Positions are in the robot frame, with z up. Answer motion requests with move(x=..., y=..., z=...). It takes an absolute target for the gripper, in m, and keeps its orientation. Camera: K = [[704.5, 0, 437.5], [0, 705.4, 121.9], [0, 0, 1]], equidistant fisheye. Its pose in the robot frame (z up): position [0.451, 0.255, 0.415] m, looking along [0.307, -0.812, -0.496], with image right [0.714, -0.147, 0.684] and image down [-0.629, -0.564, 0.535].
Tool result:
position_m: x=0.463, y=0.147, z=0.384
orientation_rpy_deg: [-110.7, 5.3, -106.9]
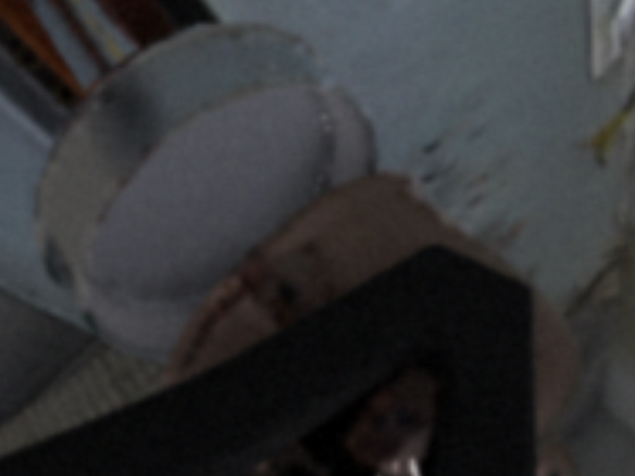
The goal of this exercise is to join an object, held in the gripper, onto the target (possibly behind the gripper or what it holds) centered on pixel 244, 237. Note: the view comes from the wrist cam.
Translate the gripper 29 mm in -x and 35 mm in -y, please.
move(x=0.434, y=0.112, z=0.384)
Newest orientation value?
[-110.7, 5.3, -106.9]
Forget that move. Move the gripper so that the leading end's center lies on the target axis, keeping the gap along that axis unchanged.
move(x=0.463, y=0.165, z=0.384)
